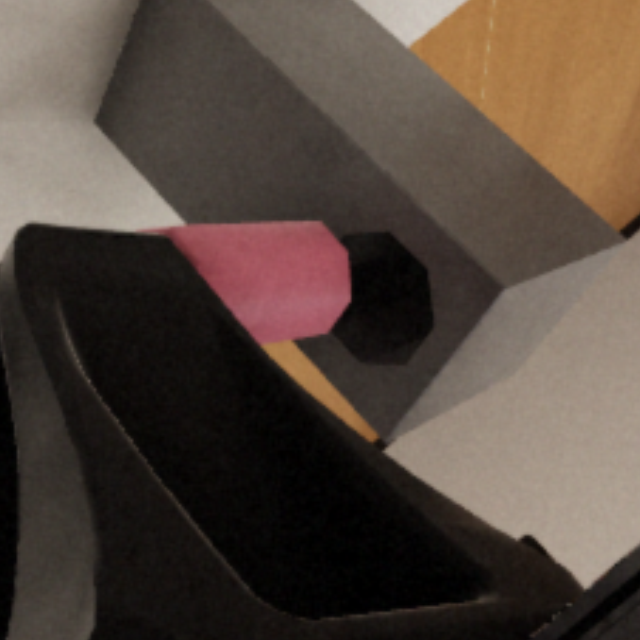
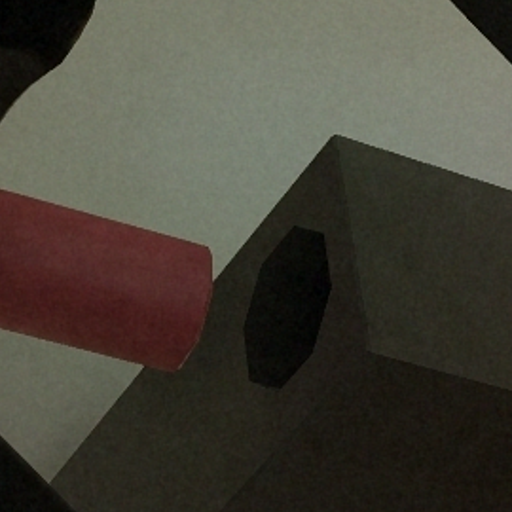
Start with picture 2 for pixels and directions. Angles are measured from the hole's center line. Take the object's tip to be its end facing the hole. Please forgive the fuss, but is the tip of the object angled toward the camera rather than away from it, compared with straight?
Yes
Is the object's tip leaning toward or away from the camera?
It's leaning toward the camera.
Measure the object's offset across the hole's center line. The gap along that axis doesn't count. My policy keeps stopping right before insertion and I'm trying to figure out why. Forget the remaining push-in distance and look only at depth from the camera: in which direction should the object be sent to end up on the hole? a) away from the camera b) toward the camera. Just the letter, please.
b
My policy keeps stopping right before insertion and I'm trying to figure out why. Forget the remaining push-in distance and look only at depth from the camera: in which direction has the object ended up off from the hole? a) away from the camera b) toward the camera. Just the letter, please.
a
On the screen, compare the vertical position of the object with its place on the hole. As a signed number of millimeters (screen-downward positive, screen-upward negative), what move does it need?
-3.8 mm
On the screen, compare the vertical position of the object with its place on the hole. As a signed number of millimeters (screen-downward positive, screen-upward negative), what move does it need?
-3.8 mm
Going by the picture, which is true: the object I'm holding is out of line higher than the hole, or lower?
lower
